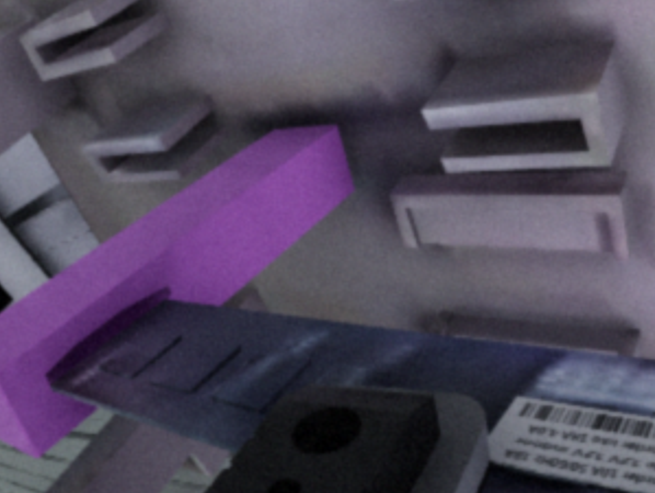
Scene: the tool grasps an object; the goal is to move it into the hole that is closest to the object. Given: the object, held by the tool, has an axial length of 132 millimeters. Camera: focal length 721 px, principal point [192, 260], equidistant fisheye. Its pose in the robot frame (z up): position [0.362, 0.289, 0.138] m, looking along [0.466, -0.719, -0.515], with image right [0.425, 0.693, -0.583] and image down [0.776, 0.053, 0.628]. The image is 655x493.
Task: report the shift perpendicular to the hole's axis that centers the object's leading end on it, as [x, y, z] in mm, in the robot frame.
[-1.0, 0.0, -1.4]

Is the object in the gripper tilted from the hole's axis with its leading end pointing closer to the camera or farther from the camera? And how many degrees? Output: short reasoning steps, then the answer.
If it were straight, the object would be seen about 39° from end-on
It's seen about 38° from end-on
Its back end leans 39 - 38 = 1° closer to the camera, so its leading end points farther from the camera
Final answer: Farther, 1°

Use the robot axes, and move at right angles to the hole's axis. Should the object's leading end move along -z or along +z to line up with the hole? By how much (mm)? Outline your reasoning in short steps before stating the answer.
Move down in the image ≈ -1.7 mm, along [0.61, 0.00, 0.80]
Move farther from the camera ≈ 0.0 mm, along [0.80, 0.00, -0.61]
z: -1.7 × 0.8 + 0.0 × -0.61 = -1.4 mm
Final answer: -z, 1.4 mm

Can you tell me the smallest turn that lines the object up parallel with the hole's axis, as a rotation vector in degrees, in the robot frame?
[0, 0, 0]
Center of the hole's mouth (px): [112, 333]
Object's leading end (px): [111, 342]
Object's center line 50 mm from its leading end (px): [341, 393]

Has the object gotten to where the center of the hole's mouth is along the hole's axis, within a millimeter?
Yes
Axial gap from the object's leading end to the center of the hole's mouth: 0.2 mm
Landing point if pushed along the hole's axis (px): [110, 342]
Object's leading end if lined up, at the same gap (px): [113, 333]
